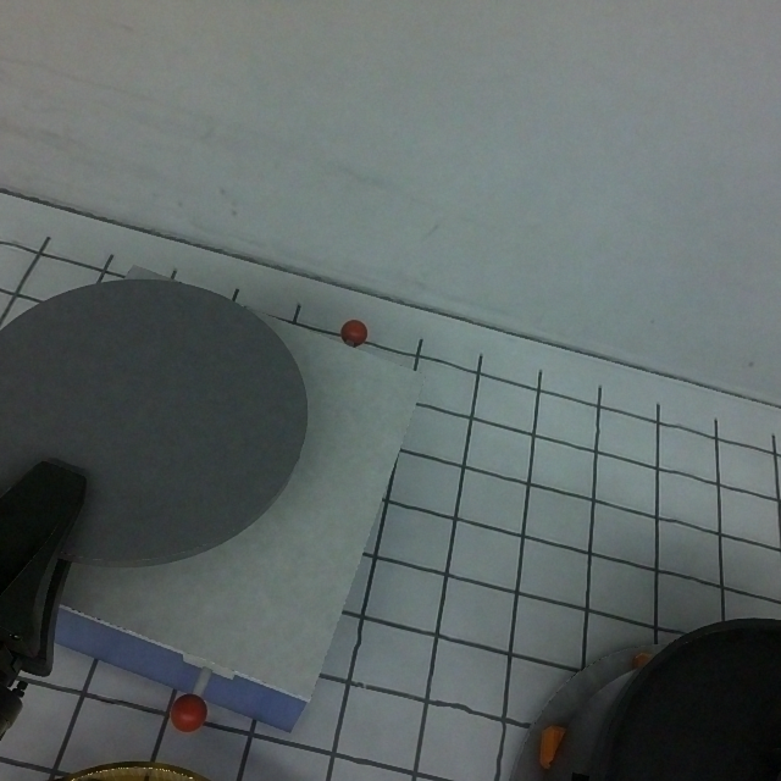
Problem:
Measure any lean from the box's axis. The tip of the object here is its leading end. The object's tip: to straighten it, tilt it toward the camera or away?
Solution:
Away, by 4°.

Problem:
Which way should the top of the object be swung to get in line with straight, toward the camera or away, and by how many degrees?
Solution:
Toward the camera, 4°

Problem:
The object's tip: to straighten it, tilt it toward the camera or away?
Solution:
Away, by 4°.

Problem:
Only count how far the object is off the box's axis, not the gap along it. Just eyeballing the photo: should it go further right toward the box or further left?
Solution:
It should go further right.

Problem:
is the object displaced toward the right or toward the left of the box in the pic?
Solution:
toward the left

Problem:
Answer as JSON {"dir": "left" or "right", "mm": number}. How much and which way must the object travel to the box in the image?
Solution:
{"dir": "right", "mm": 30.8}
